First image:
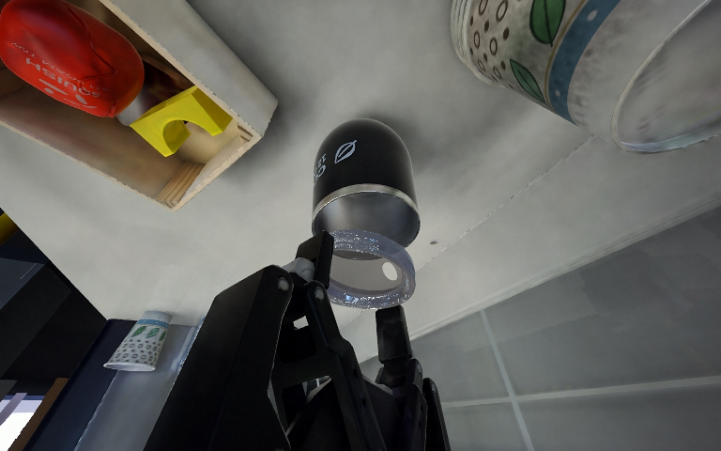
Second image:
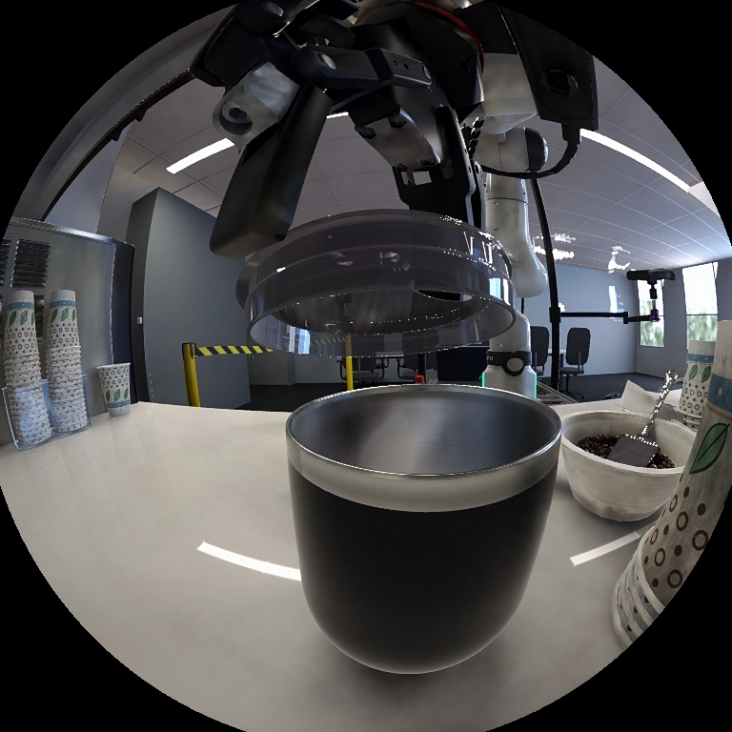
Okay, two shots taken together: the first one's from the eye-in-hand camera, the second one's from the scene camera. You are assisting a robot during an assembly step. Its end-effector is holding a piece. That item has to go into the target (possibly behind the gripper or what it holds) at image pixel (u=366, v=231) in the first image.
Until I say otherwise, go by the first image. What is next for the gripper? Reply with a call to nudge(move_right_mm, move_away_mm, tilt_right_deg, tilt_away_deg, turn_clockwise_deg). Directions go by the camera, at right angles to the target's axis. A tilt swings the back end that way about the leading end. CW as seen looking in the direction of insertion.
nudge(4.7, -10.8, 11, 4, 0)
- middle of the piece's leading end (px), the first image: (360, 263)
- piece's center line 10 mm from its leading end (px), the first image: (358, 275)
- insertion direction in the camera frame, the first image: [-0.03, -0.76, 0.65]
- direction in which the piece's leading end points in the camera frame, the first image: [0.17, -0.71, 0.69]
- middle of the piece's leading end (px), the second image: (382, 340)
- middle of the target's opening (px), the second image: (423, 409)
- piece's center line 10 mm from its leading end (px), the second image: (380, 306)
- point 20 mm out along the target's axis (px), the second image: (423, 340)
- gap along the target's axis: 20.5 mm
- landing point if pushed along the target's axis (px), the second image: (384, 410)
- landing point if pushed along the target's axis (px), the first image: (360, 240)
